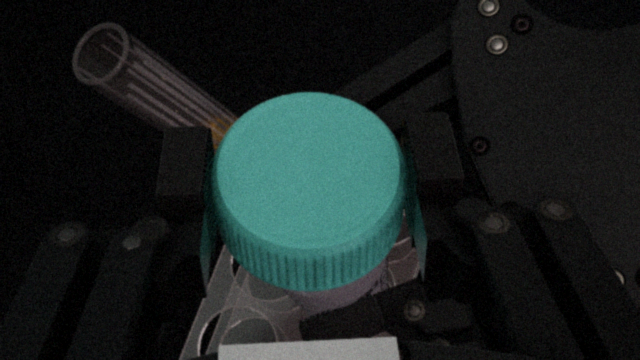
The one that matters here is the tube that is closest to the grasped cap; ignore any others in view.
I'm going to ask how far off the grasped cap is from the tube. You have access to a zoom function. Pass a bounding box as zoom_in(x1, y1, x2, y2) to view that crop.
zoom_in(110, 50, 420, 360)
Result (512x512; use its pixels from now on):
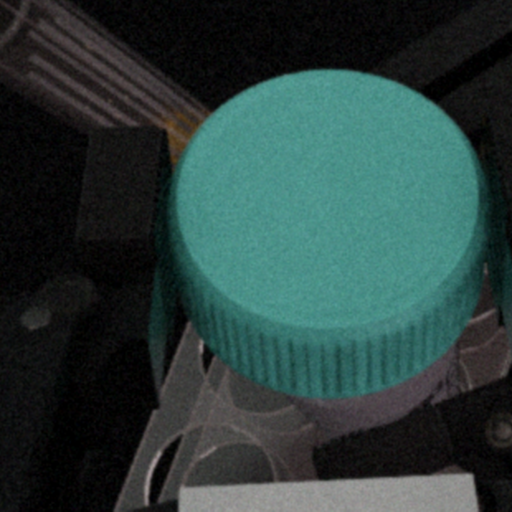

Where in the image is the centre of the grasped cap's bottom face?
(330, 256)

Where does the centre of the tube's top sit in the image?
(343, 296)

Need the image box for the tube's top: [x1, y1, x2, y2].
[233, 191, 454, 407]

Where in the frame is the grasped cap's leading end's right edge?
(484, 258)

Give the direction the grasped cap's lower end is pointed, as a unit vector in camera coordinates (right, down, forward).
[0.01, 0.51, 0.86]

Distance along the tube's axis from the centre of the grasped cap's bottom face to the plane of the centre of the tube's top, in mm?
Can't tell exactly from nearly end-on: probably 15 to 32 mm. A look from the side would help.

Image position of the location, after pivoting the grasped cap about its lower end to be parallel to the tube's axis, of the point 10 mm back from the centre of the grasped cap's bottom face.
(320, 230)

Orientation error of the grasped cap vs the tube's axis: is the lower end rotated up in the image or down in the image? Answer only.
down

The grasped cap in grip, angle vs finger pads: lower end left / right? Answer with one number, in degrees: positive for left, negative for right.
-1.3

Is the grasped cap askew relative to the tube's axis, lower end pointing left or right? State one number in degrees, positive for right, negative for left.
-4.6

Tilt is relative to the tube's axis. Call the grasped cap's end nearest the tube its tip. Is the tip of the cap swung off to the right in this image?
No.

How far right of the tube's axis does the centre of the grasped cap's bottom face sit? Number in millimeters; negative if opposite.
0.3

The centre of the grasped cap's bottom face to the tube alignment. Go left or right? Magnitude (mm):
0.3 mm left
